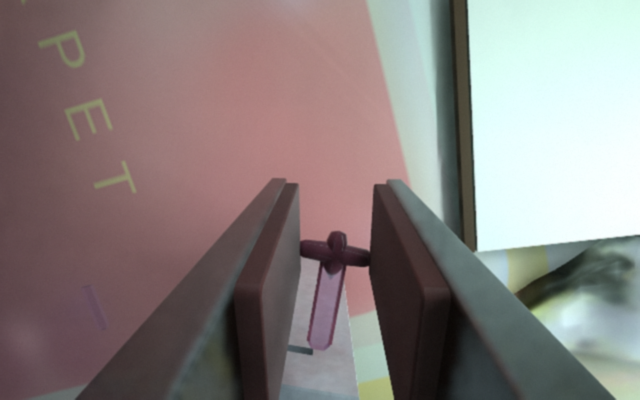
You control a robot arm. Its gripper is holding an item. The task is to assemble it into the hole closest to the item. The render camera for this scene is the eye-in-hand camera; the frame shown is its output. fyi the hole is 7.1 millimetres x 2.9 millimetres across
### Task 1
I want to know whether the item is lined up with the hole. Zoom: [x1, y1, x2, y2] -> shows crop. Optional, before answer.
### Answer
[230, 190, 440, 400]
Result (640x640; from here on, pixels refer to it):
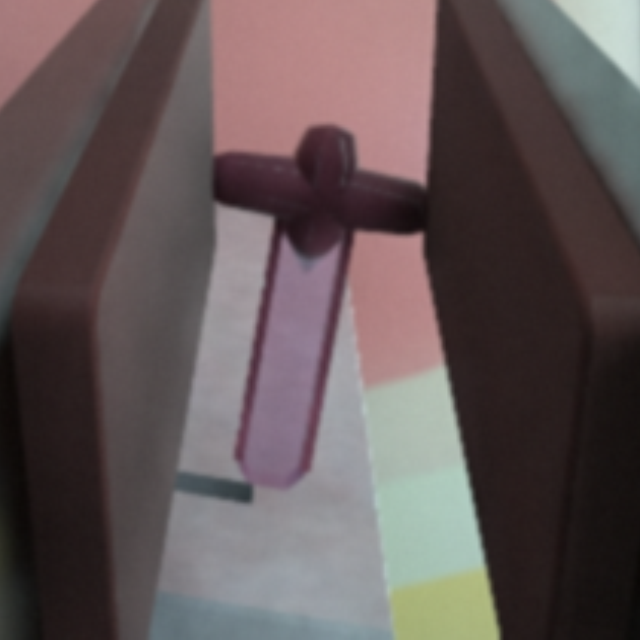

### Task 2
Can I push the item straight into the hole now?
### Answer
No. Move the item 5 mm left and 4 mm farther from the camera. Then guide it straight in.

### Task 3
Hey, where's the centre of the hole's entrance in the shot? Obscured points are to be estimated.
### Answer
[213, 487]

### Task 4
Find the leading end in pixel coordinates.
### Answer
[268, 480]

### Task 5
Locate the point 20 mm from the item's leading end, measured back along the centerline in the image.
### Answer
[308, 257]

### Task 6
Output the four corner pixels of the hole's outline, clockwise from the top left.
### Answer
[176, 470], [253, 483], [252, 504], [172, 490]

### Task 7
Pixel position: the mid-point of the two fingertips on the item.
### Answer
[320, 120]

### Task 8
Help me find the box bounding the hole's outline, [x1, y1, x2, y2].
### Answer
[172, 470, 253, 504]

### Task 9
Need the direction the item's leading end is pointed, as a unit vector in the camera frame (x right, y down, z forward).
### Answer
[-0.16, 0.97, 0.16]

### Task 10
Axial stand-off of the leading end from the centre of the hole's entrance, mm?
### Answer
4 mm

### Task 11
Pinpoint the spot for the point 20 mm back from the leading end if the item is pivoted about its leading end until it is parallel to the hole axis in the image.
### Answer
[310, 258]

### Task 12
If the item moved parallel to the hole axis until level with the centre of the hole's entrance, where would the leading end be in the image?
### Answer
[259, 527]

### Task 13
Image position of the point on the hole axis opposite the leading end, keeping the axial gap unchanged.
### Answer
[221, 442]
